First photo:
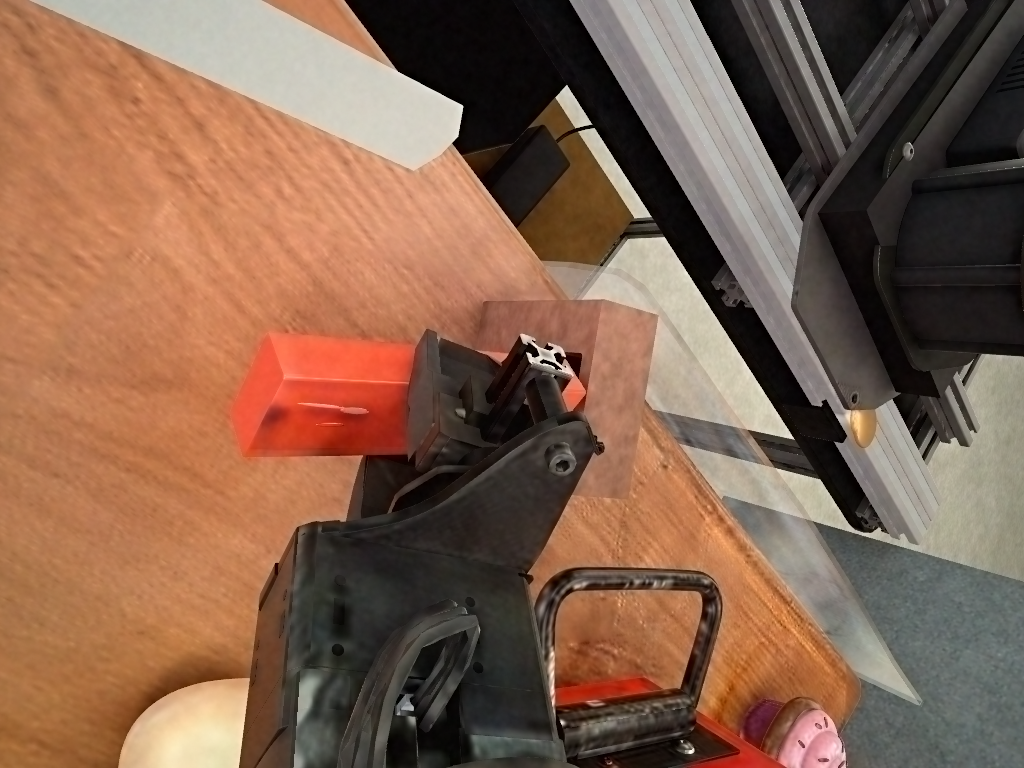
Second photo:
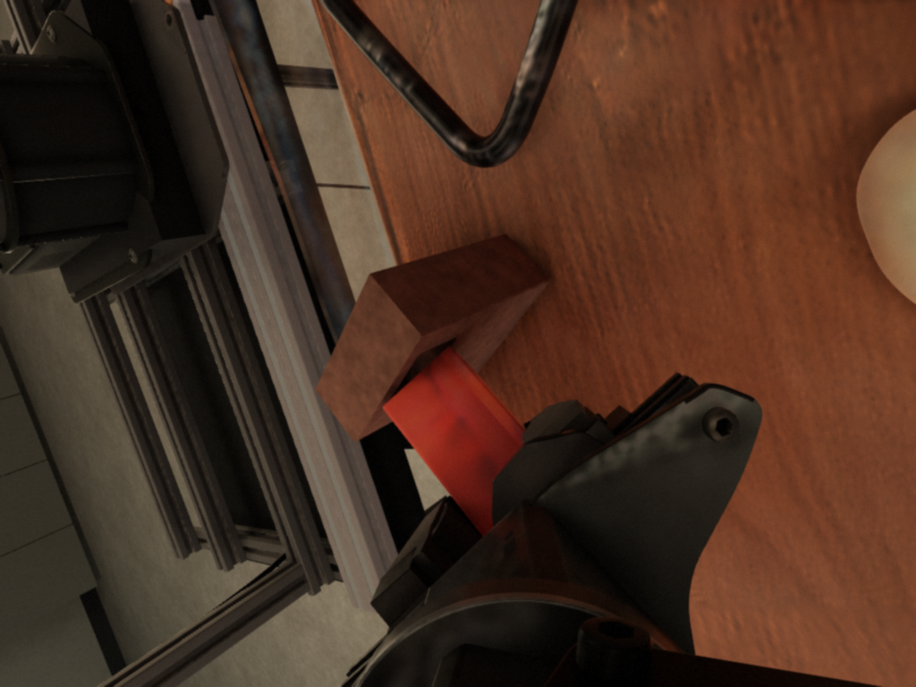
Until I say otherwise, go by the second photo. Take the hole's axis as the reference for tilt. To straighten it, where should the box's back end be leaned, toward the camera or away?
It should be leaned away from the camera.
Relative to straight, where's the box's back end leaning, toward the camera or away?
It's leaning toward the camera.
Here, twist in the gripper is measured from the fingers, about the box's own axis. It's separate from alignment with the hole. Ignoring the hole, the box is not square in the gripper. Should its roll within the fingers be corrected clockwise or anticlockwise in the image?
Anticlockwise
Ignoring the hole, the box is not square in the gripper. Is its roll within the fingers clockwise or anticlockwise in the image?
Clockwise
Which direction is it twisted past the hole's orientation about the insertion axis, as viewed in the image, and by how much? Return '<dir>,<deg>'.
clockwise,42
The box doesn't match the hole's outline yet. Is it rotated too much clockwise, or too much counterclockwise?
It's rotated too much clockwise.
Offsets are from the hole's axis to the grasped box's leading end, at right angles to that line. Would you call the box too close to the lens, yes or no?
Yes
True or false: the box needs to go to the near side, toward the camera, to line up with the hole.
False
